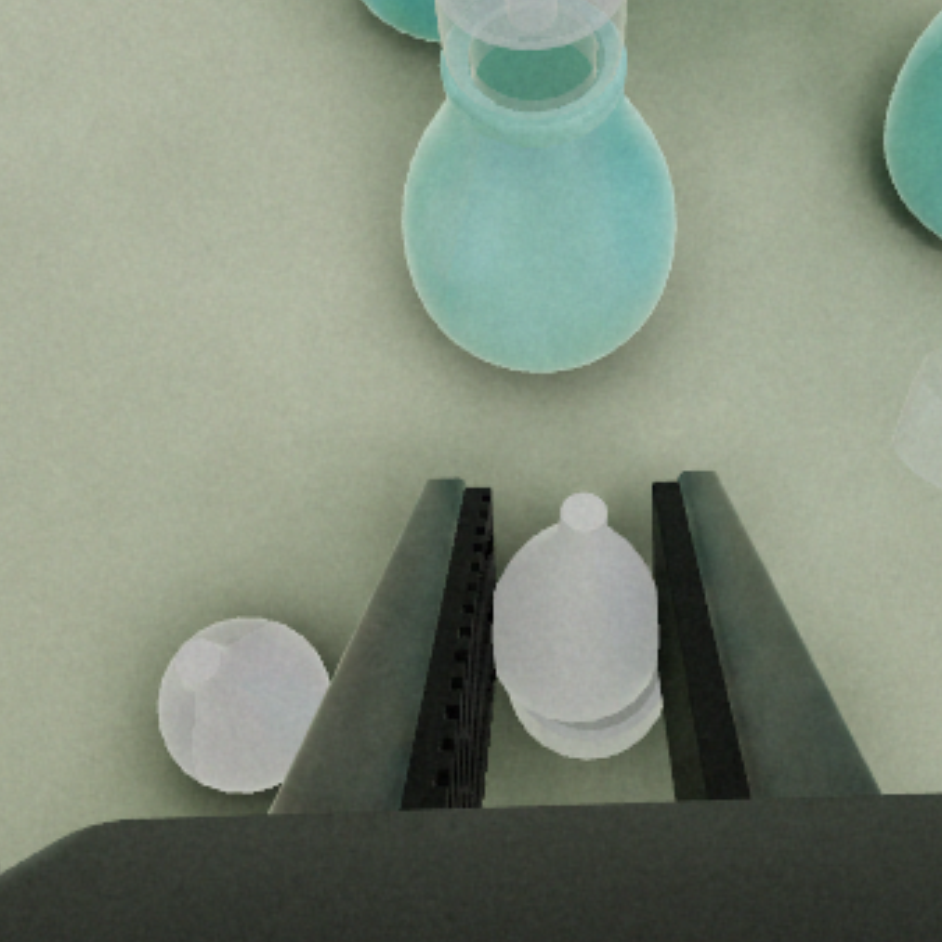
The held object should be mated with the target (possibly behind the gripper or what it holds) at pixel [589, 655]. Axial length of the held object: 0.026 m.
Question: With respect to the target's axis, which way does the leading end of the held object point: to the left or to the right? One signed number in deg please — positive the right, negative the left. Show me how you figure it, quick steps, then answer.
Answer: Leading end at [574, 641]
20 mm back along its center line: [582, 544]
If it were straight, that would be at [575, 593]
The difference has a component of 6.7 px to the right
At about 9.84 px/mm, that's 6.7 / 9.84 = 0.7 mm
Its tail end leans asin(0.7 / 20) = 2° that way, so its leading end points to the left
Answer: -2
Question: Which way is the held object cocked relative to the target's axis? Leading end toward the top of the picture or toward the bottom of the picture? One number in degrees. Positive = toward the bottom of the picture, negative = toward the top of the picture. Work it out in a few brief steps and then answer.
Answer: Leading end at [574, 641]
20 mm back along its center line: [582, 544]
If it were straight, that would be at [575, 593]
The difference has a component of 51.1 px toward the top of the picture
At about 9.68 px/mm, that's 51.1 / 9.68 = 5.3 mm
Its tail end leans asin(5.3 / 20) = 15° that way, so its leading end points toward the bottom of the picture
Answer: 15
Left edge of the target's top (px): [506, 654]
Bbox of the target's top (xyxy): [507, 574, 670, 740]
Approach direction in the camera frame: [-0.02, 0.49, 0.87]
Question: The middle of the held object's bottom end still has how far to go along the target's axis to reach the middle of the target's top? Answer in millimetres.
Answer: Hard to tell from nearly end-on: about 0 to 8 mm. A side view would settle it.
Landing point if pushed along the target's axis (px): [574, 651]
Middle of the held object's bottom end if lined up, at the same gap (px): [589, 645]
